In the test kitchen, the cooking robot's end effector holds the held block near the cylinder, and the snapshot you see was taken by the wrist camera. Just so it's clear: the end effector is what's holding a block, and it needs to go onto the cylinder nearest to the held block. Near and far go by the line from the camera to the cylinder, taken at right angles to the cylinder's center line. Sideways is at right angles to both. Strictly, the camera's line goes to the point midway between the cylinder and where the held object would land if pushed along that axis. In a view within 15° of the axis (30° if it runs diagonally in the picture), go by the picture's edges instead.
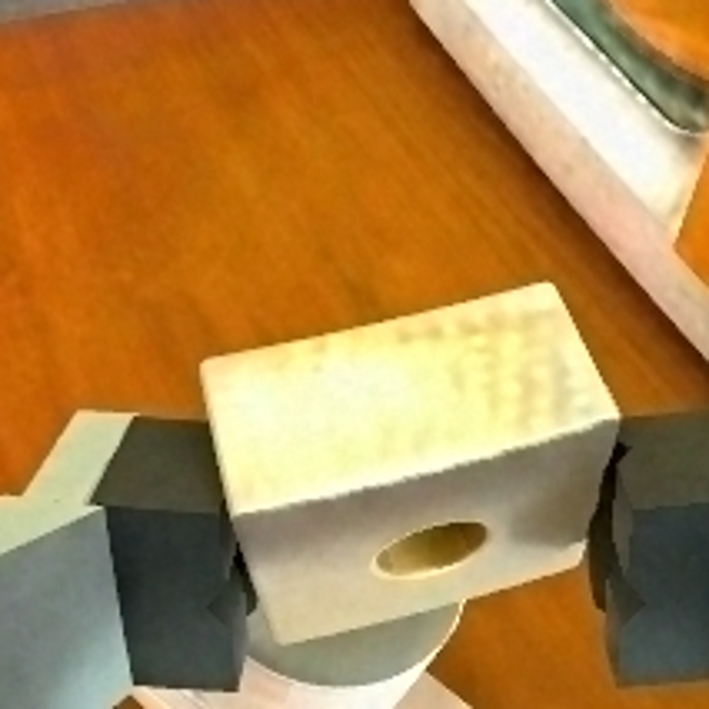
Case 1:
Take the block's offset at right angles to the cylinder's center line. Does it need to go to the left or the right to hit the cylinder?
left

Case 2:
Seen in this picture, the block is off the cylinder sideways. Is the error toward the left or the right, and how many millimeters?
Toward the right, 6.2 mm

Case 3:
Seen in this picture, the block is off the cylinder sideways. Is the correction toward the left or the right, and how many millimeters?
Toward the left, 6.2 mm

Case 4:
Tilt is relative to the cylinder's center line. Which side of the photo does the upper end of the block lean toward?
The left.

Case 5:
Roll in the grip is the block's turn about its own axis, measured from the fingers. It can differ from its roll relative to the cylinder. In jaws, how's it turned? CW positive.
-16°
